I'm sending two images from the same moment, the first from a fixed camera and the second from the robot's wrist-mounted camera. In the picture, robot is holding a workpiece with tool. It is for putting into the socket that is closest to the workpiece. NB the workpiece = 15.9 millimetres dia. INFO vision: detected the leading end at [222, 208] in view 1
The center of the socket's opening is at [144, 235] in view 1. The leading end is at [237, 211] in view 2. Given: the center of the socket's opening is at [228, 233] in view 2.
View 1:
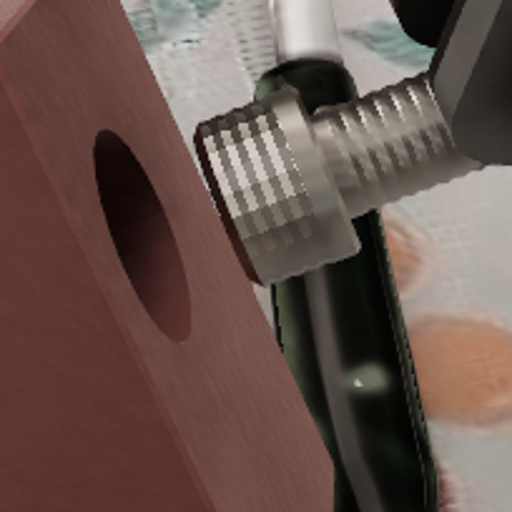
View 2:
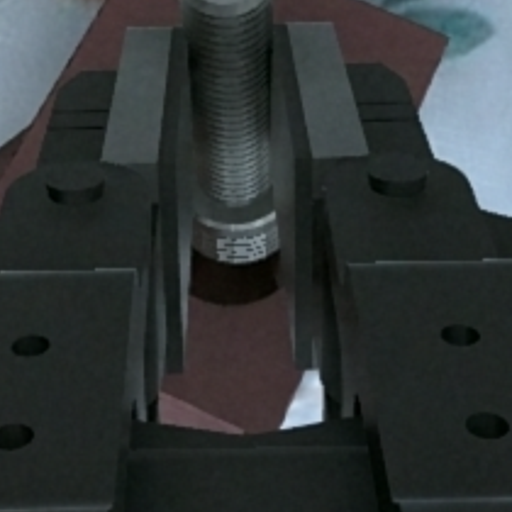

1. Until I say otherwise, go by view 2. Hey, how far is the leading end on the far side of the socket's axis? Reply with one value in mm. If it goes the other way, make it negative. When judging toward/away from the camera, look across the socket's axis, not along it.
-0.1
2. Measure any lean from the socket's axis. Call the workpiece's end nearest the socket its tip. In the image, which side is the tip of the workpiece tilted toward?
Right
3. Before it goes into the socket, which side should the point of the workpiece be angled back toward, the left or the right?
It should be angled back toward the left.
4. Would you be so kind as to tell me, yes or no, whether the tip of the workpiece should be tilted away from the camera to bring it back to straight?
Yes
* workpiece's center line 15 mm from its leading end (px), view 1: [383, 146]
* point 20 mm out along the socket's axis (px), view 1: [353, 158]
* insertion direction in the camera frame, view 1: [-0.86, 0.35, 0.36]
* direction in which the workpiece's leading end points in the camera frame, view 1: [-0.90, 0.37, 0.23]
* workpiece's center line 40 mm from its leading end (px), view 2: [227, 29]
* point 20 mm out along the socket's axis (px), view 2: [242, 168]
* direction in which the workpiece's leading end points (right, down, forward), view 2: [0.05, 0.57, 0.82]
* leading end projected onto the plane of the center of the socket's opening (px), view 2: [231, 235]
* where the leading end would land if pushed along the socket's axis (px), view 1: [143, 237]
